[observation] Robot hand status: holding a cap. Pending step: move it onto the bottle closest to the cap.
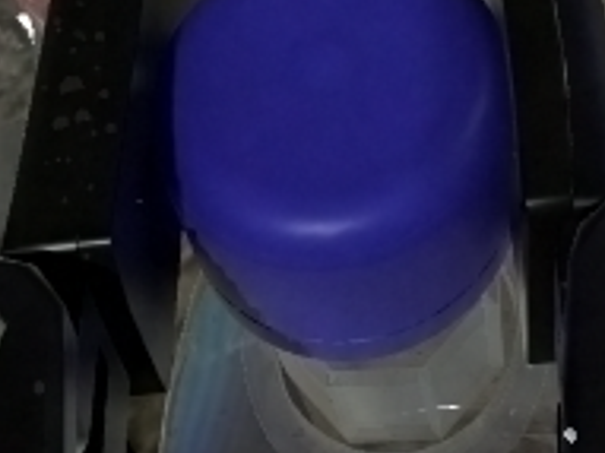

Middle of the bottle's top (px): [377, 258]
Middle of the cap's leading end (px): [355, 191]
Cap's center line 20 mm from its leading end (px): [327, 68]
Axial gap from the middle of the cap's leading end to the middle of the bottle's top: 12.0 mm
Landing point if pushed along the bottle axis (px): [369, 244]

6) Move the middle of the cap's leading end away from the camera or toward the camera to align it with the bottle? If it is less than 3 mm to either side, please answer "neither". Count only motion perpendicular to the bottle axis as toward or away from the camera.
neither

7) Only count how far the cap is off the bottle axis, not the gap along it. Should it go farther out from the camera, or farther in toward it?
Farther in toward the camera, 1.5 mm.

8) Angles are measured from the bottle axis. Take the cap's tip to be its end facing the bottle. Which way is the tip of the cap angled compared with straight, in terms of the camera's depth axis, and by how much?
Toward the camera, 3°

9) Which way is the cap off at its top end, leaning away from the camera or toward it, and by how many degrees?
Away from the camera, 3°

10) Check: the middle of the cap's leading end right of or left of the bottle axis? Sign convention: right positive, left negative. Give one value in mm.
-0.4
